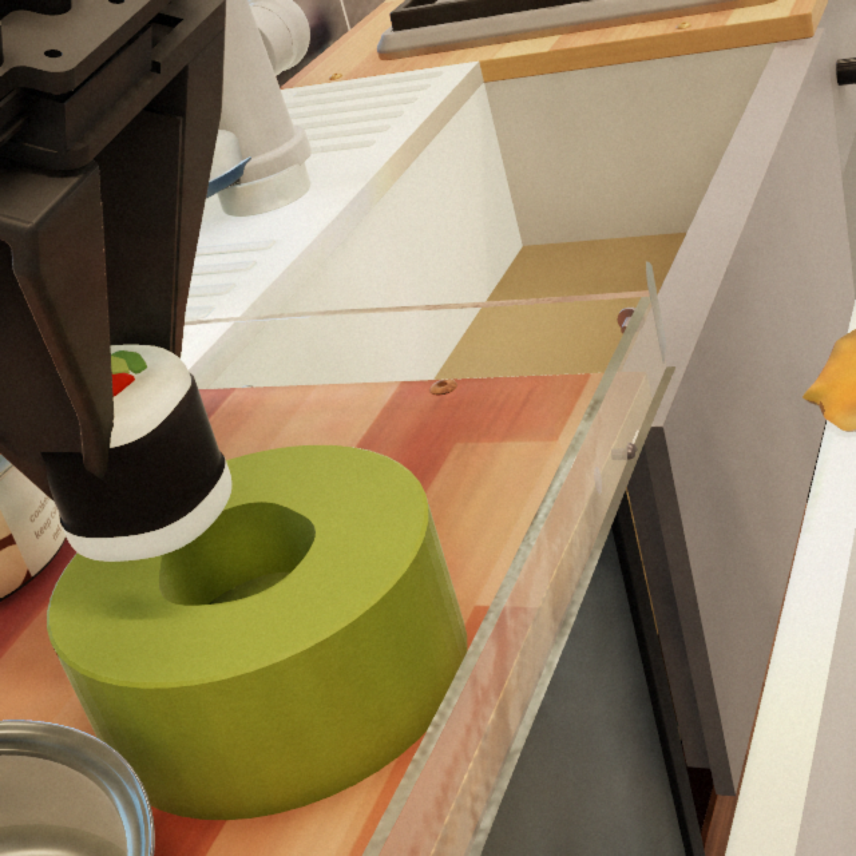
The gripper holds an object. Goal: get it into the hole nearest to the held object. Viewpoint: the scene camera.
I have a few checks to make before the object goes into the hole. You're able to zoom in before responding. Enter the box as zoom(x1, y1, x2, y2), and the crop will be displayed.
zoom(0, 330, 510, 840)
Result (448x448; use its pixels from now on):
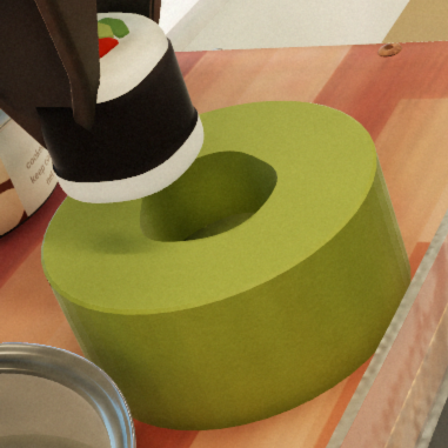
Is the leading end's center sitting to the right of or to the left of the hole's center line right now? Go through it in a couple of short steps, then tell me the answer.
Leading end at [134, 157], hole at [207, 194]
Gap along the axis ≈ 20.0 mm
Pushed straight in, it lands at [163, 227]
Its miss has a component of 53.2 px to the left
Scale that way ≈ 4.33 px/mm
Offset = 53.2 / 4.33 = 12.3 mm
So: left
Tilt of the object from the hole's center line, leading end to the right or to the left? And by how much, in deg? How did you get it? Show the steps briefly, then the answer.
Leading end at [134, 157]
20 mm back along its center line: [106, 84]
If it were straight, that would be at [103, 82]
The difference has a component of 2.2 px to the right
At about 4.73 px/mm, that's 2.2 / 4.73 = 0.5 mm
Its upper end leans asin(0.5 / 20) = 1° that way, so its leading end points to the left
So: 1° left
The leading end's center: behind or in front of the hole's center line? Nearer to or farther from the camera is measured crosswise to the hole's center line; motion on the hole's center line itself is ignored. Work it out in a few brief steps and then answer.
Leading end at [134, 157], hole at [207, 194]
Gap along the axis ≈ 20.0 mm
Pushed straight in, it lands at [163, 227]
Its miss has a component of 14.5 px toward the viewer
Scale that way ≈ 2.21 px/mm
Offset = 14.5 / 2.21 = 6.6 mm
So: in front
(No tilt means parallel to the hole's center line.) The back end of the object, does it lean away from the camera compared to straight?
No
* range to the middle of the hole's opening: 29.8 cm
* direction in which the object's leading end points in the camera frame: [0.20, 0.81, 0.55]
